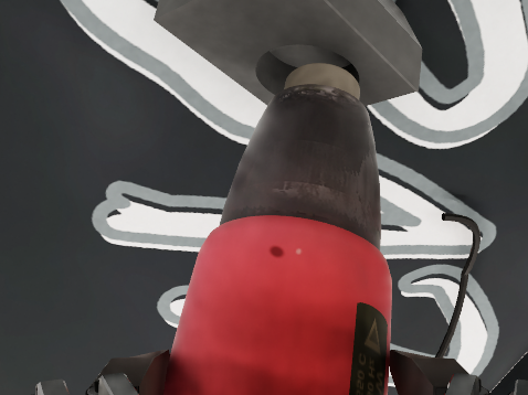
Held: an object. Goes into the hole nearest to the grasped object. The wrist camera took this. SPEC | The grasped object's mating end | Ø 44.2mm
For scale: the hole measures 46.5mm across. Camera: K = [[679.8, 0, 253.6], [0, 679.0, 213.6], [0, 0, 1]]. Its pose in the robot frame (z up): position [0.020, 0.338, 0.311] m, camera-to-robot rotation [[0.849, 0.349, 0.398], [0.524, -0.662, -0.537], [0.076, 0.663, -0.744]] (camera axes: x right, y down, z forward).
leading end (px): (322, 87)
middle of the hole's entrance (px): (306, 76)
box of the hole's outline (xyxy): [255, 44, 359, 105]
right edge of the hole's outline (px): (359, 84)
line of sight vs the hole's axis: 57°
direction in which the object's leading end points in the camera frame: [0.17, -0.87, 0.47]
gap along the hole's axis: 10.1 mm
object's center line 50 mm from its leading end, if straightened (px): (306, 193)
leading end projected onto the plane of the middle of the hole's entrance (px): (325, 67)

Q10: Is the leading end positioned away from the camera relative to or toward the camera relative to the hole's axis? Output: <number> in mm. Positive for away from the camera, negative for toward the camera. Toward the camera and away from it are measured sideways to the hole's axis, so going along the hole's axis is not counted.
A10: -9.1

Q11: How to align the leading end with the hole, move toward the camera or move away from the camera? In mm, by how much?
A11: away, 9.1 mm

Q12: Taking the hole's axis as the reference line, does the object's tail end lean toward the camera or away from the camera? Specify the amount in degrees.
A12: toward, 7°

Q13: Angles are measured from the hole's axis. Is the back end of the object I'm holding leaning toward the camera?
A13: Yes.

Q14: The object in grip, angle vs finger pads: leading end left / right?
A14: right

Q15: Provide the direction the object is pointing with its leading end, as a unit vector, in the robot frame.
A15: [0.03, 0.41, -0.91]

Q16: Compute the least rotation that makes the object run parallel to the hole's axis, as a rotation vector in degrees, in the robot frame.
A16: [6, 3, 2]

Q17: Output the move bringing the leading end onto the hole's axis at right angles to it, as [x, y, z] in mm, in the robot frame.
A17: [-2.0, -10.1, -5.7]

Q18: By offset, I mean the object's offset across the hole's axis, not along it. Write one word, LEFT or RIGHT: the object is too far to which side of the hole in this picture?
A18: RIGHT
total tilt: 7°
